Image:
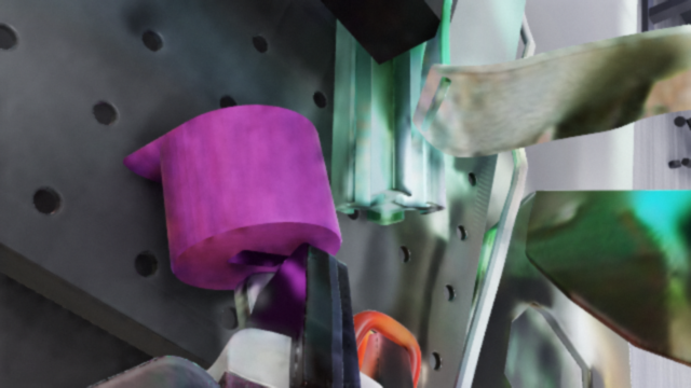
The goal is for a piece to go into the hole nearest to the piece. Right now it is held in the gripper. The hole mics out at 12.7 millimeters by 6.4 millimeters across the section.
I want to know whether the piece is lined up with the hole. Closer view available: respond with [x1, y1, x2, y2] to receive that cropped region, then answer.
[190, 220, 300, 330]
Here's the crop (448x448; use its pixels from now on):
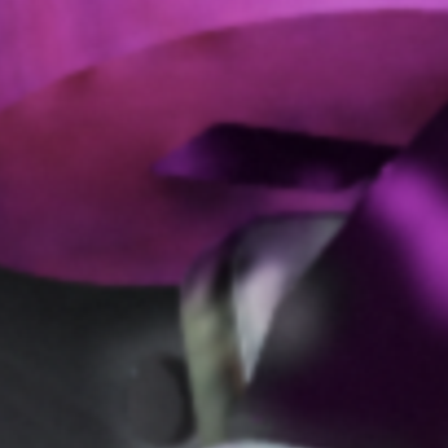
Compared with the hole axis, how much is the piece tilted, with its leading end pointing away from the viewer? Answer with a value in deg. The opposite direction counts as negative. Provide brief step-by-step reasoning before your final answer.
If it were straight, the piece would be seen about 70° from end-on
It's seen about 76° from end-on
Its tail end leans 76 - 70 = 6° away from the viewer, so its leading end points toward the viewer
Final answer: -6
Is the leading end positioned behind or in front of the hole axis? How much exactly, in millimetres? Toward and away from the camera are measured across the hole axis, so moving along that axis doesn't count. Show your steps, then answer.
Leading end at [284, 222], hole at [280, 159]
Gap along the axis ≈ 1.2 mm
Pushed straight in, it lands at [281, 201]
Its miss has a component of 41.1 px away from the viewer
Scale that way ≈ 6.86 px/mm
Offset = 41.1 / 6.86 = 6.0 mm
Final answer: 6.0 mm behind
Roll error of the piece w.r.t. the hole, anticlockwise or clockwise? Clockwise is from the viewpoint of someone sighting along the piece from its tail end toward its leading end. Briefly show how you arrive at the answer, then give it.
Across its leading end, its midline runs from [201, 224] to [364, 219]
Matched to the hole, that would run from [210, 220] to [355, 224]
So it's rolled about 10° anticlockwise
Final answer: anticlockwise
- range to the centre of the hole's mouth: 13.9 cm
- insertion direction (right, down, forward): [-0.21, -0.88, 0.43]
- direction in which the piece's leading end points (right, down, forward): [-0.20, -0.92, 0.33]
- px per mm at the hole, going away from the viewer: 7.1
